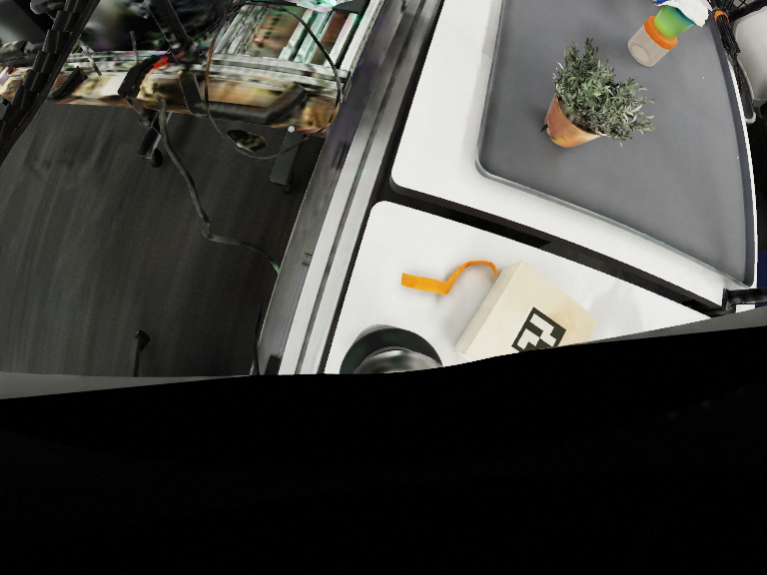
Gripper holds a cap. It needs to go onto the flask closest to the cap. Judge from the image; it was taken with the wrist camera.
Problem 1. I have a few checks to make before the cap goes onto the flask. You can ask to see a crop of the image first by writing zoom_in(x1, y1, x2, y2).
zoom_in(290, 270, 480, 460)
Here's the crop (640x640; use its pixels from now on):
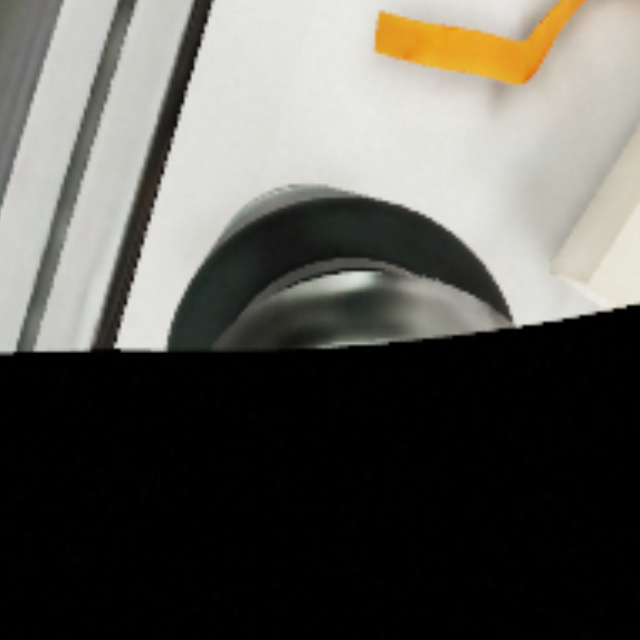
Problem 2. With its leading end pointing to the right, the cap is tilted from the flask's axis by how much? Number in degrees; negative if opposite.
4
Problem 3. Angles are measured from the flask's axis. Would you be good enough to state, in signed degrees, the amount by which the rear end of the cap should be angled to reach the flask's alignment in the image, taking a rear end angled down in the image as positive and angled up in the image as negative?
-21°
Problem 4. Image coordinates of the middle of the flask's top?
[358, 412]
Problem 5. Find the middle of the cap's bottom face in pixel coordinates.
[370, 437]
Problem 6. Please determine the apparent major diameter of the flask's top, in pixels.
293
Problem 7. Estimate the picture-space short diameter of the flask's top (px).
281
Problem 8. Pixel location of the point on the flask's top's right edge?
[504, 409]
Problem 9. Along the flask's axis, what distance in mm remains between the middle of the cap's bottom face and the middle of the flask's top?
Hard to tell from nearly end-on: roughly 11 to 33 mm. A side view would help.
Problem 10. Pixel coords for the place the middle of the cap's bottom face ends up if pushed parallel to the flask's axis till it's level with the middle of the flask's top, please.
[361, 414]
